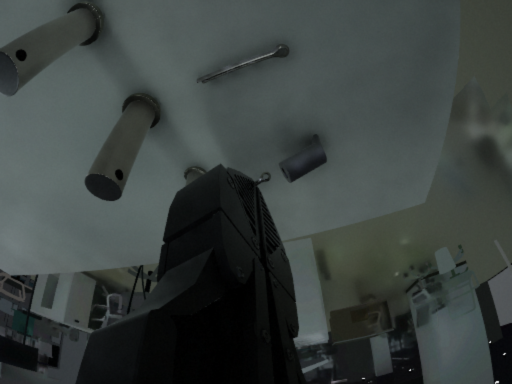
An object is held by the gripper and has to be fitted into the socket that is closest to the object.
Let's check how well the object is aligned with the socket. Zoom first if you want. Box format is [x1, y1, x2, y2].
[220, 120, 320, 220]
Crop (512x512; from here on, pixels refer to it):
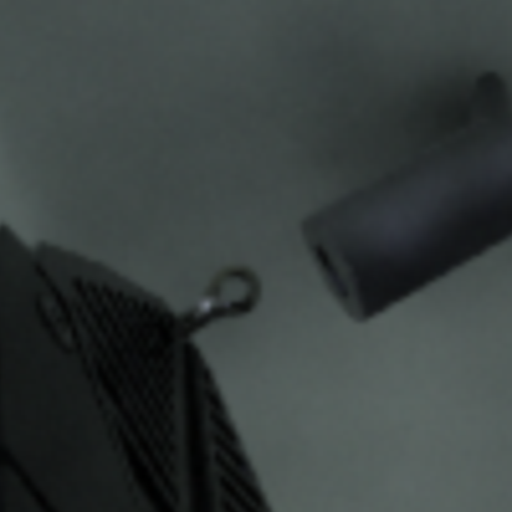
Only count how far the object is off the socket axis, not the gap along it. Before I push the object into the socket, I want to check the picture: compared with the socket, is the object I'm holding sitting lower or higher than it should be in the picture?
higher
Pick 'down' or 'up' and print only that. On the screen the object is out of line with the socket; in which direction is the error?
up
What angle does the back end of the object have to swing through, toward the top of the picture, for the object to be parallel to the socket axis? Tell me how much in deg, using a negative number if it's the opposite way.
5
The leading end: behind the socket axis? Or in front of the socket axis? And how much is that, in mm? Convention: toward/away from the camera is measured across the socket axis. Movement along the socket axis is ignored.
Hard to tell from this view: somewhere between 11.0 mm in front and 3.0 mm behind. A closer look or another angle would help.
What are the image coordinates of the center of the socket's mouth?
[331, 270]
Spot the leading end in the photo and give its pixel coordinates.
[256, 275]
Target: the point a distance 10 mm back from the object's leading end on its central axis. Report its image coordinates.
[190, 320]
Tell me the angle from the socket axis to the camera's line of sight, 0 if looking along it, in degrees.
78 degrees
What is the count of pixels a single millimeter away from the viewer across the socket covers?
1.7
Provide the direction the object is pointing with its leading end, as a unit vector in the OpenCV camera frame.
[0.82, -0.57, 0.04]
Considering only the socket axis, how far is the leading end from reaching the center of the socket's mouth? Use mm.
8.6 mm
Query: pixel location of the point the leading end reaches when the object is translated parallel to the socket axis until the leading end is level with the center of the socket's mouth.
[315, 242]
